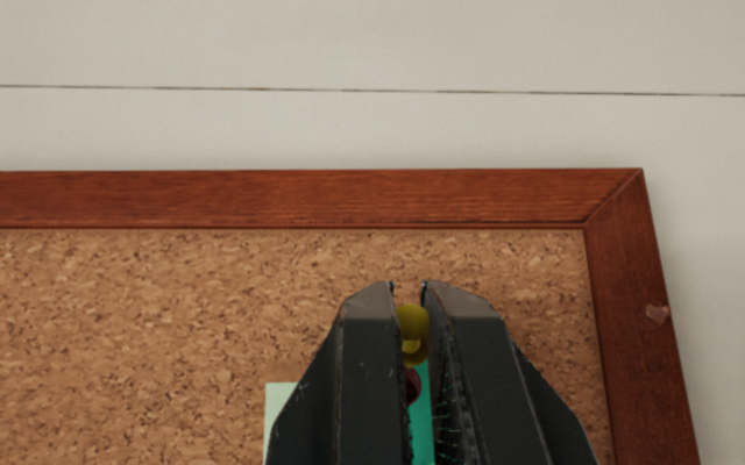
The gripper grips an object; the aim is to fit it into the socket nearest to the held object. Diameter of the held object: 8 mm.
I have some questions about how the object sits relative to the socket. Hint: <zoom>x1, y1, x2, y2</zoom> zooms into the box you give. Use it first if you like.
<zoom>340, 300, 470, 430</zoom>
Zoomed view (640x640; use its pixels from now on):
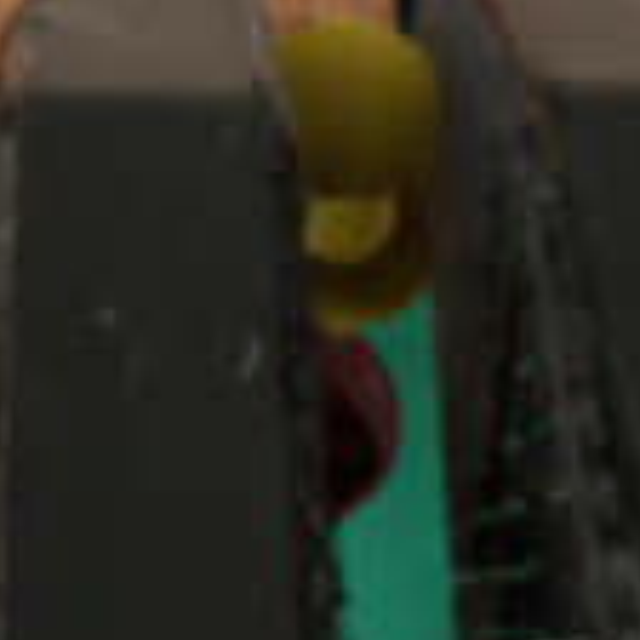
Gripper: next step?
Swing the object's upper end 10 degrees down in the image, pivoting on its leading end. Move the object 2 mm left and 2 mm down in the image. Then slide it straight in.
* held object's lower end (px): (337, 338)
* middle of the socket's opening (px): (291, 418)
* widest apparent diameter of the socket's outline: 202 px
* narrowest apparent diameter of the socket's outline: 196 px
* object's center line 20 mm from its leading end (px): (345, 142)
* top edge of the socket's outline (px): (289, 319)
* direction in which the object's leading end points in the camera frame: [0.04, 0.56, 0.83]
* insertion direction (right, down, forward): [0.05, 0.41, 0.91]
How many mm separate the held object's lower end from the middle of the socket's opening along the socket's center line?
Hard to tell when looking along the axis: roughly 2 to 15 mm. A look from the side would settle it.
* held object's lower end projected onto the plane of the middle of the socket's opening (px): (336, 360)
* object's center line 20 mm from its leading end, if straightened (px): (343, 233)
